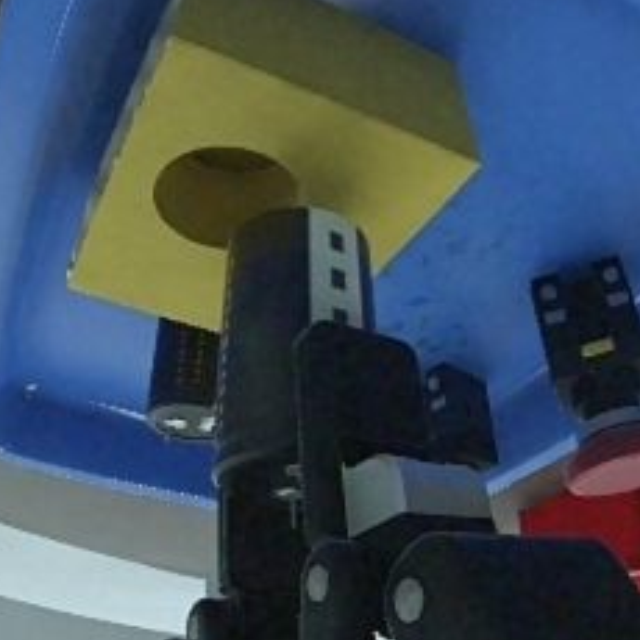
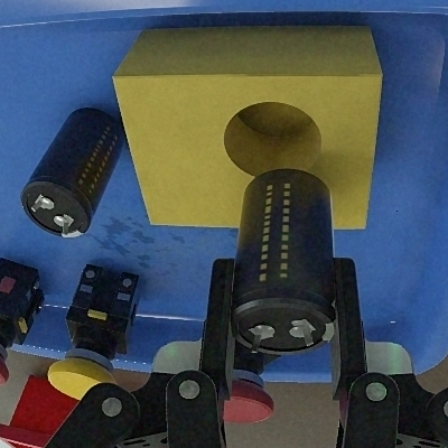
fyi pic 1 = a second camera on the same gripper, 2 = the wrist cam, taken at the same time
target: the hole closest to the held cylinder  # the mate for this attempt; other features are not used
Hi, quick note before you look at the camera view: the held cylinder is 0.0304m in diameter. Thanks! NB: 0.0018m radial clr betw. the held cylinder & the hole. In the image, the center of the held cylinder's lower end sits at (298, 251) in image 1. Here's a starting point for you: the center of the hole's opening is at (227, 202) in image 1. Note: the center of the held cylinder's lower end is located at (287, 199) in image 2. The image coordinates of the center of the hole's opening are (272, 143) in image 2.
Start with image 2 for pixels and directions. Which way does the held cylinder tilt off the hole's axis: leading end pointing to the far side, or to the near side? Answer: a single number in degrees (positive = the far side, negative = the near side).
0

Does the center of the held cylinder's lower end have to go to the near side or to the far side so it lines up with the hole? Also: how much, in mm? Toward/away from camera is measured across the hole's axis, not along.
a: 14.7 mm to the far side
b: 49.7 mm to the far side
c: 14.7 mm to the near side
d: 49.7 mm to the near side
c
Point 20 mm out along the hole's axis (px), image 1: (220, 273)
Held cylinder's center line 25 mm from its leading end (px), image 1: (298, 352)
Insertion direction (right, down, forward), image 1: [-0.03, -0.73, 0.69]
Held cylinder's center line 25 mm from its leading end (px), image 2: (285, 256)
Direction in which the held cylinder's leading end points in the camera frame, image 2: [0.05, -0.59, 0.81]
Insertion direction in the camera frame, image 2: [0.06, -0.58, 0.81]
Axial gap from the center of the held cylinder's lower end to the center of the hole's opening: 12.3 mm
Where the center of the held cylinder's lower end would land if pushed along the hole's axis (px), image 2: (288, 176)
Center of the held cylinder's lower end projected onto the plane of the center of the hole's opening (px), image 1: (299, 209)

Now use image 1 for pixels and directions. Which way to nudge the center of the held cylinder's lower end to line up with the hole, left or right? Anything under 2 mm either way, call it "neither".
Left

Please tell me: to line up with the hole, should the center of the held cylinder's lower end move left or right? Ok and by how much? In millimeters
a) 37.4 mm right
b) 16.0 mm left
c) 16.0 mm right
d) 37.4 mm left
b
